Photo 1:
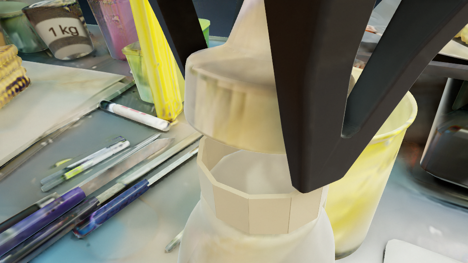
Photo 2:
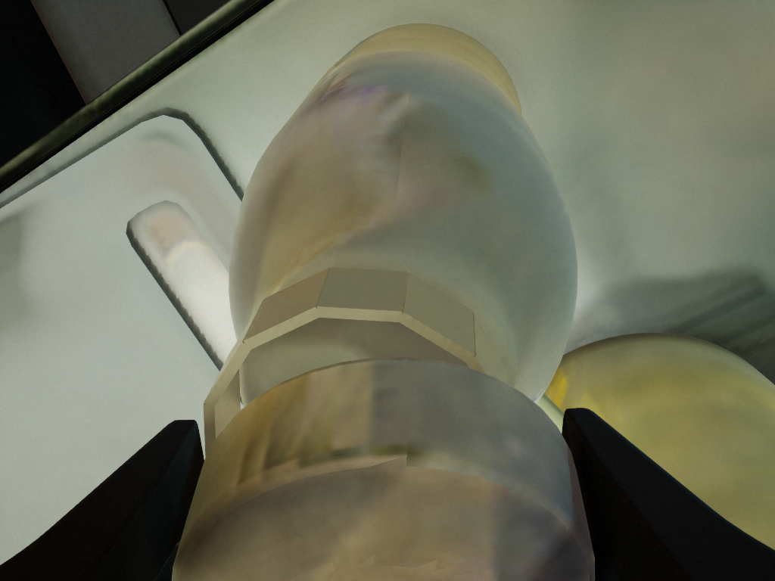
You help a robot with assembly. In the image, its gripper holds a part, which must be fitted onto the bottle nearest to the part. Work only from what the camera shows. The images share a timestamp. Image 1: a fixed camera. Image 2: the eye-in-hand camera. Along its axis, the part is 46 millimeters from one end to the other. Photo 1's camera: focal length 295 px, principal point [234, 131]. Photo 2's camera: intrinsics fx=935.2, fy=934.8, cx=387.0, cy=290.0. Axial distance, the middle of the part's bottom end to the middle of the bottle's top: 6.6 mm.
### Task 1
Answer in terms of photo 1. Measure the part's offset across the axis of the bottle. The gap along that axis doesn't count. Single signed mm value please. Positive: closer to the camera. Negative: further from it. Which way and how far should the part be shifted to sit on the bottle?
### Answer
5
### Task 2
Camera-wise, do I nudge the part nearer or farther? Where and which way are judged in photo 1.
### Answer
nearer
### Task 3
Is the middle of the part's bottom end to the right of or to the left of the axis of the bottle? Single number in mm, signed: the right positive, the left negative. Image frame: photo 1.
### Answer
-1
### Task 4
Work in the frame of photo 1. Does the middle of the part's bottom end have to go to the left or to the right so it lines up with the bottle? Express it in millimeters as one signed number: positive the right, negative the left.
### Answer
1
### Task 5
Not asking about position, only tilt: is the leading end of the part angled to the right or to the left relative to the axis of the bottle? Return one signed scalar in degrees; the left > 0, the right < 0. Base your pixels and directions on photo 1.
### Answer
5
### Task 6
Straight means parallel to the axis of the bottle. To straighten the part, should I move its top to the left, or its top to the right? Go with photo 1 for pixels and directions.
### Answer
Top to the left
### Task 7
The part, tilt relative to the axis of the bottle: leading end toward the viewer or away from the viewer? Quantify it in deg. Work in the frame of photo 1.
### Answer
10 degrees toward
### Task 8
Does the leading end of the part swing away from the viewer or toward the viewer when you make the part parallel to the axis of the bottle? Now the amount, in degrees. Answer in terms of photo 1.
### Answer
10 degrees away
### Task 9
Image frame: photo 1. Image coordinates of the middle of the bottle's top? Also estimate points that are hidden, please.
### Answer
[263, 148]
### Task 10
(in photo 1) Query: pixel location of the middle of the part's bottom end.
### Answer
[260, 119]
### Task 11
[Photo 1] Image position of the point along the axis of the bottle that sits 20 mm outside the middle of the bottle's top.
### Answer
[264, 85]
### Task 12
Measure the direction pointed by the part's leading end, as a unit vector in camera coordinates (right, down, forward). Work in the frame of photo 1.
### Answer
[-0.05, 0.90, 0.44]
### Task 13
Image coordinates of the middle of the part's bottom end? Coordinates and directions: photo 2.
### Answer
[387, 494]
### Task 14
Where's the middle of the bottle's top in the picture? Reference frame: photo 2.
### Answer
[355, 448]
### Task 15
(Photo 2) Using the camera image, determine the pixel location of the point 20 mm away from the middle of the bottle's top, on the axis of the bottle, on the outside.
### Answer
[336, 549]
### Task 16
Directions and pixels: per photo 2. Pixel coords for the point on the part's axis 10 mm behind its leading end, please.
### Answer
[389, 560]
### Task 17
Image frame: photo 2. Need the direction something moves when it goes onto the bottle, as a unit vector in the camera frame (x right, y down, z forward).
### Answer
[0.07, -0.37, 0.93]
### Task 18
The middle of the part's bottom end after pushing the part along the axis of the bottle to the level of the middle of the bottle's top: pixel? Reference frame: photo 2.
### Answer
[390, 464]
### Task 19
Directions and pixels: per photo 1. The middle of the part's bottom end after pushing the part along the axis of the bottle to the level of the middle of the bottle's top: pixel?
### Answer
[260, 138]
